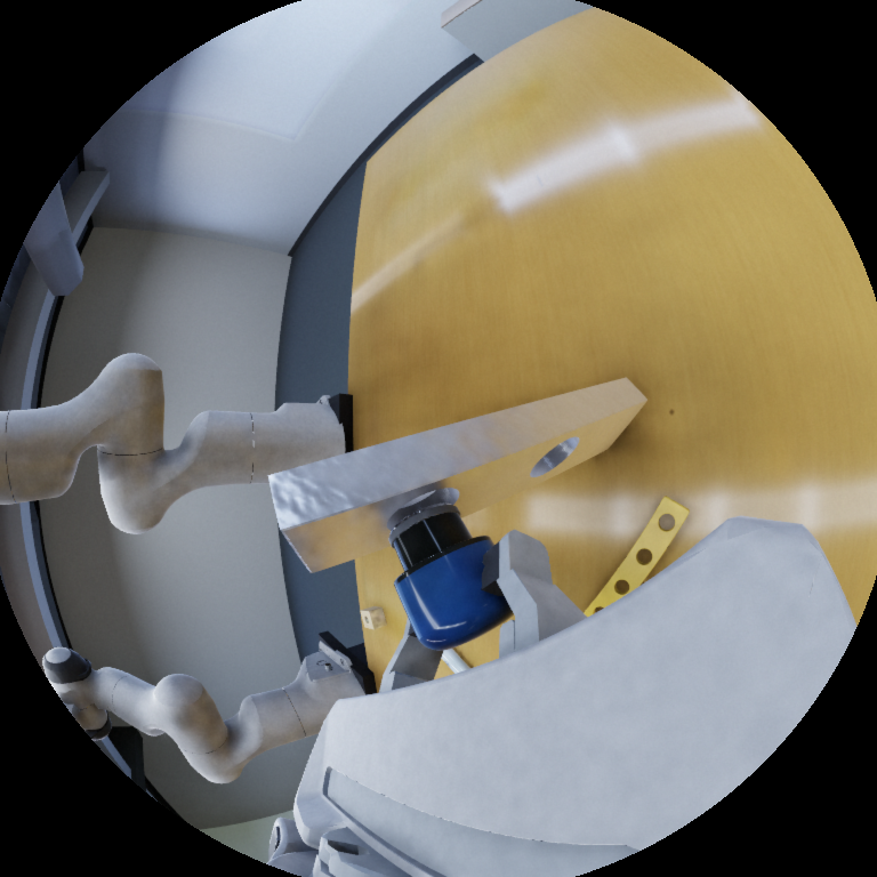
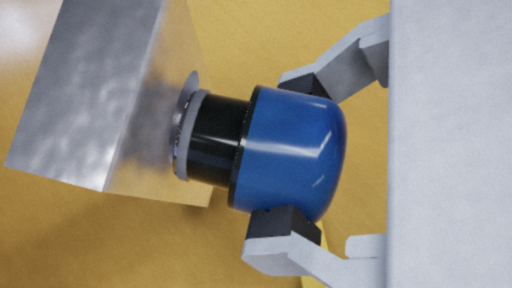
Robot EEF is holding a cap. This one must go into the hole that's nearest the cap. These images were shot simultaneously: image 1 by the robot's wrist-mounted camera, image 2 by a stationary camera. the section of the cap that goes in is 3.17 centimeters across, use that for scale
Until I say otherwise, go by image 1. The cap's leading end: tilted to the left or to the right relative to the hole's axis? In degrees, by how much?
Right, 1°

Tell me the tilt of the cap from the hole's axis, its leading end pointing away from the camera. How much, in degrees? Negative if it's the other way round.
1

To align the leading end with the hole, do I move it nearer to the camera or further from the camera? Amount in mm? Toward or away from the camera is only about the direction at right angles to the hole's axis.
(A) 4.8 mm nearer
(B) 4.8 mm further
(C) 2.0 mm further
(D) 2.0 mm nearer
A

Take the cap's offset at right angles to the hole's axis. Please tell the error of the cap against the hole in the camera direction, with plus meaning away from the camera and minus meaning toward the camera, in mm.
+4.8 mm
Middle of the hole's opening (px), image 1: (423, 511)
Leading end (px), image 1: (422, 522)
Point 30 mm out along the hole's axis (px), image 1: (458, 576)
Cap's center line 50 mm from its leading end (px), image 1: (479, 629)
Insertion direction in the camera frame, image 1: [-0.45, -0.74, 0.50]
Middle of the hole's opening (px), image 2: (184, 117)
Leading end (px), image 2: (186, 133)
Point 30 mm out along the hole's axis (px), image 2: (269, 138)
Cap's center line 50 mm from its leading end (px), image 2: (331, 167)
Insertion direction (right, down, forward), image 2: [-0.97, -0.25, 0.03]
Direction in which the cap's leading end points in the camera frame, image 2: [-0.97, -0.23, 0.04]
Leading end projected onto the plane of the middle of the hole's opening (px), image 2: (179, 131)
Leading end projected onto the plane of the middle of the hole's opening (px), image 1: (419, 517)

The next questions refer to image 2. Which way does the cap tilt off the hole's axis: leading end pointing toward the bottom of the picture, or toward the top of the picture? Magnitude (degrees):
Down, 1°

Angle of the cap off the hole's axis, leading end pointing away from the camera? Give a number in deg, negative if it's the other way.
1

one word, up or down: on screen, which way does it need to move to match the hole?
up

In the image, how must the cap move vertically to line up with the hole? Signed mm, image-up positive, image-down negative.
+5.2 mm
